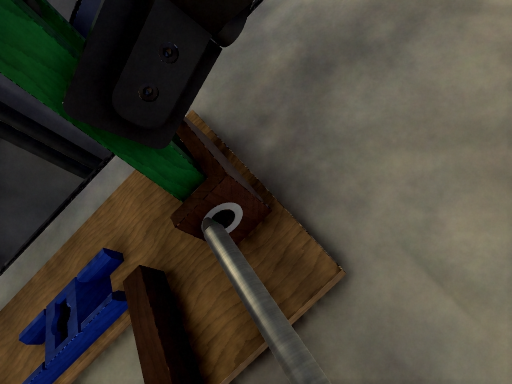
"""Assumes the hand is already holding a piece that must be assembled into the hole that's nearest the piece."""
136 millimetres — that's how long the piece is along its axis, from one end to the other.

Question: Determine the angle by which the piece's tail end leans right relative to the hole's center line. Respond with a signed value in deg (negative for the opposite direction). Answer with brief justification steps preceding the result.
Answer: Leading end at (206, 220)
50 mm back along its center line: (270, 320)
If it were straight, that would be at (267, 321)
The difference has a component of 2.7 px right
At about 3.26 px/mm, that's 2.7 / 3.26 = 0.8 mm
Its tail end leans asin(0.8 / 50) = 1° that way, so its leading end points left
Final answer: 1
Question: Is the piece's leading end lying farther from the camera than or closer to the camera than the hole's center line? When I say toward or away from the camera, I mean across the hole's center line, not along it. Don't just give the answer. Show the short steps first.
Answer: Leading end at (206, 220), hole at (222, 220)
Gap along the axis ≈ 1.6 mm
Pushed straight in, it lands at (204, 217)
Its miss has a component of 11.7 px closer to the camera
Scale that way ≈ 1.45 px/mm
Offset = 11.7 / 1.45 = 8.1 mm
Final answer: Closer
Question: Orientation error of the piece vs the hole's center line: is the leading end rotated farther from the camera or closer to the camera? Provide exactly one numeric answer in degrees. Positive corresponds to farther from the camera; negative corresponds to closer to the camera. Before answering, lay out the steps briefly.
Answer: If it were straight, the piece would be seen about 48° from end-on
It's seen about 48° from end-on
Its tail end leans 48 - 48 = 0°
Final answer: 0
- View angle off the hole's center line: 50°
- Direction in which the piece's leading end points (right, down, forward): [-0.52, -0.56, 0.64]
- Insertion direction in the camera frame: [-0.51, -0.57, 0.65]
